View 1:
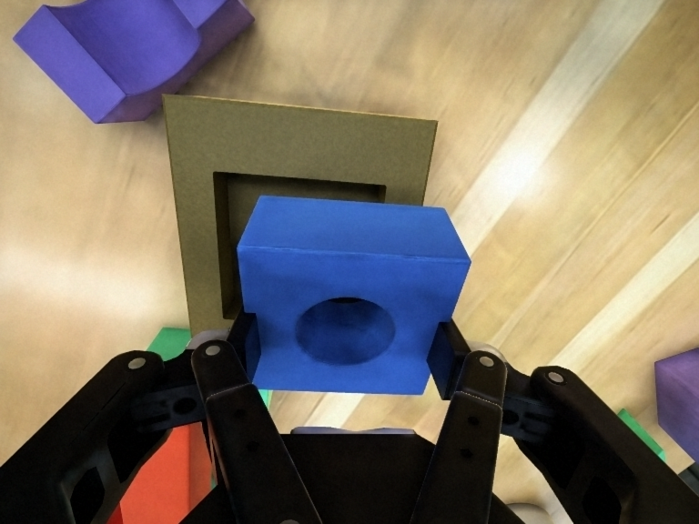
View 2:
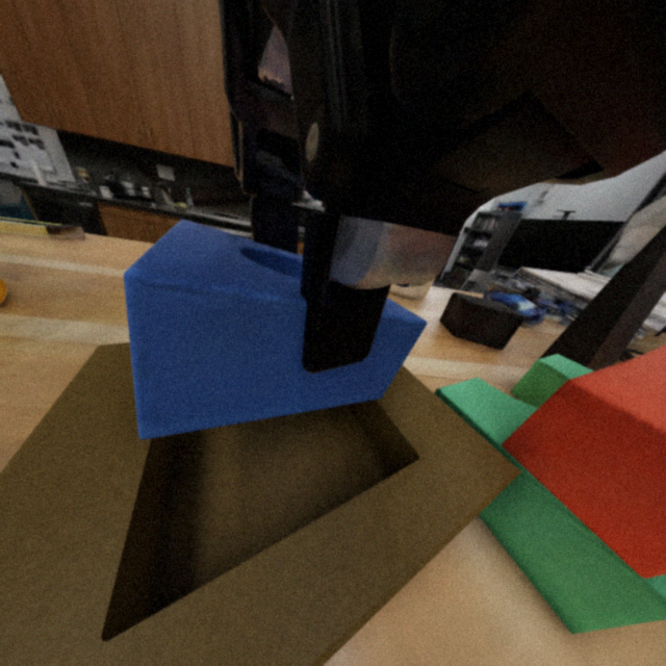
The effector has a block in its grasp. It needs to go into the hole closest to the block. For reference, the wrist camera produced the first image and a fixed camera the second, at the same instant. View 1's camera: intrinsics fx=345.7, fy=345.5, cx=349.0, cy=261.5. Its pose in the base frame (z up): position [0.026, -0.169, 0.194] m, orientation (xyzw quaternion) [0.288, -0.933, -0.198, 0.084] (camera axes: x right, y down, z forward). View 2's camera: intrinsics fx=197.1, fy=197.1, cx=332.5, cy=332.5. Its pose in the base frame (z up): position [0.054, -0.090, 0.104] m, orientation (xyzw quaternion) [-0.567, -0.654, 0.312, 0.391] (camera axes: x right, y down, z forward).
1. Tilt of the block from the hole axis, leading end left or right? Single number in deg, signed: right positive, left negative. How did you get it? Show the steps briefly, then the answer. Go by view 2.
Leading end at (273, 347)
30 mm back along its center line: (289, 284)
If it were straight, that would be at (273, 282)
The difference has a component of 16.1 px right
At about 2.67 px/mm, that's 16.1 / 2.67 = 6.0 mm
Its back end leans asin(6.0 / 30) = 12° that way, so its leading end points left
Answer: -12
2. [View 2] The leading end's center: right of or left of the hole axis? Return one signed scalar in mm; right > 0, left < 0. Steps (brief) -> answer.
Leading end at (273, 347), hole at (279, 401)
Gap along the axis ≈ 9.5 mm
Pushed straight in, it lands at (273, 363)
Its miss has a component of 7.0 px left
Scale that way ≈ 2.4 px/mm
Offset = 7.0 / 2.4 = 2.9 mm
Answer: -2.9
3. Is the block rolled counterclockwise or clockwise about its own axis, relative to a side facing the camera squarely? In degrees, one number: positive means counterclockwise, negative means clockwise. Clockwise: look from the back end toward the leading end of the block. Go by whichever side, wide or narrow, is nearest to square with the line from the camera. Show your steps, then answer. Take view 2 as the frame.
Across its leading end, its midline runs from (165, 344) to (339, 348)
Square to the camera, that would run from (179, 326) to (348, 363)
So it's rolled about 21° counterclockwise
Answer: 21
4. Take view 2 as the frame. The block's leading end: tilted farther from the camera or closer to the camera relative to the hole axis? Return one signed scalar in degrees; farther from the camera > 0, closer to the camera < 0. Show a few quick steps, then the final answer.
If it were straight, the block would be seen about 55° from end-on
It's seen about 58° from end-on
Its back end leans 58 - 55 = 3° farther from the camera, so its leading end points closer to the camera
Answer: -3
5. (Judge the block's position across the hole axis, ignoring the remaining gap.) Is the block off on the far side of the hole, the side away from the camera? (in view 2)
Yes
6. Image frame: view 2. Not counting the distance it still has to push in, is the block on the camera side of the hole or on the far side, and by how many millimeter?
On the far side, 23.0 mm.
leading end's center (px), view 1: (346, 273)
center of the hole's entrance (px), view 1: (298, 257)
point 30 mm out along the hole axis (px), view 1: (292, 287)
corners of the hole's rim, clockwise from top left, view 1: (212, 170), (387, 185), (367, 326), (223, 319)
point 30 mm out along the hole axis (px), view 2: (281, 336)
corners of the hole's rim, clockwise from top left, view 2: (171, 358), (326, 337), (421, 458), (97, 648)
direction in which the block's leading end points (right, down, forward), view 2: [-0.34, 0.85, 0.40]
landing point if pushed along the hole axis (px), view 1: (345, 265)
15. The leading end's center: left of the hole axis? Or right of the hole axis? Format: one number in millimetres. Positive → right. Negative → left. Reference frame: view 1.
23.0
